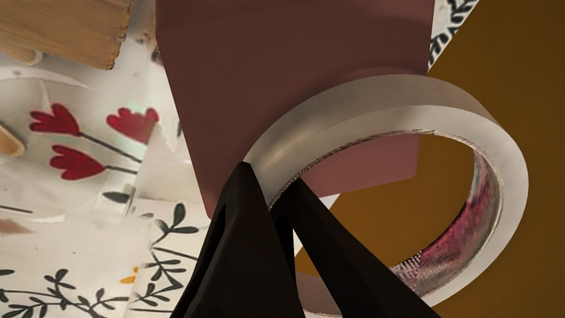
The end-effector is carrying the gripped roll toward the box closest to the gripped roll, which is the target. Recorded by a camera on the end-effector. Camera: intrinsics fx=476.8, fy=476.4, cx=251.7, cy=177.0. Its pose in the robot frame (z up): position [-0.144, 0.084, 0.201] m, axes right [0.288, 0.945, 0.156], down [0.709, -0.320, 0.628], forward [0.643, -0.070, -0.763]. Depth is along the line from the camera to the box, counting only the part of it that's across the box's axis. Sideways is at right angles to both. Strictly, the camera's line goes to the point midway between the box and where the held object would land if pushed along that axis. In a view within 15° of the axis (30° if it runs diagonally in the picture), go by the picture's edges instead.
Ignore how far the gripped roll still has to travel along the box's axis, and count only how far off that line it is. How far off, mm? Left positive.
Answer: -4.4 mm
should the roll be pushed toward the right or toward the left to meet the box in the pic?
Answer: toward the left
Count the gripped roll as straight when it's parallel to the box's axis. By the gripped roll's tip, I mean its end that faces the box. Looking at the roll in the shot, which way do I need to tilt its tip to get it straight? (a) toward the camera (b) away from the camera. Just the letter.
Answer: a
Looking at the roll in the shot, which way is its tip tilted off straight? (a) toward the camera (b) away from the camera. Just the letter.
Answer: b
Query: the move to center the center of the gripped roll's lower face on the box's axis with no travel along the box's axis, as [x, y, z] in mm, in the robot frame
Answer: [-32.9, -9.7, 0.0]
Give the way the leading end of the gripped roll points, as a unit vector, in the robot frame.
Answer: [0.04, 0.07, -1.00]
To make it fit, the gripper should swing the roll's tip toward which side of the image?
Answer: Left
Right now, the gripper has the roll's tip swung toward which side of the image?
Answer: Right
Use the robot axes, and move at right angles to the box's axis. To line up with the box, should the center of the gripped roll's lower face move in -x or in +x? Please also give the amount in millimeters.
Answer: 32.9 mm -x
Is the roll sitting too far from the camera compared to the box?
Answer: Yes
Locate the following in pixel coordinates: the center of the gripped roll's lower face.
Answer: (362, 202)
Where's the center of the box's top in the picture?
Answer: (307, 118)
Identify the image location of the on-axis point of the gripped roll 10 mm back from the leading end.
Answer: (370, 221)
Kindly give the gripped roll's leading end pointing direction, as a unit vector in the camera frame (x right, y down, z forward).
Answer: [-0.08, -0.62, 0.78]
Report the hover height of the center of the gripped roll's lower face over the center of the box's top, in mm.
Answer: 13.2
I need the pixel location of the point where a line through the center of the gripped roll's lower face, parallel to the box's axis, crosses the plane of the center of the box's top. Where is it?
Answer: (351, 178)
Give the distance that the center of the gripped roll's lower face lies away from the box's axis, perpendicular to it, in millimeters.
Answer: 34.3
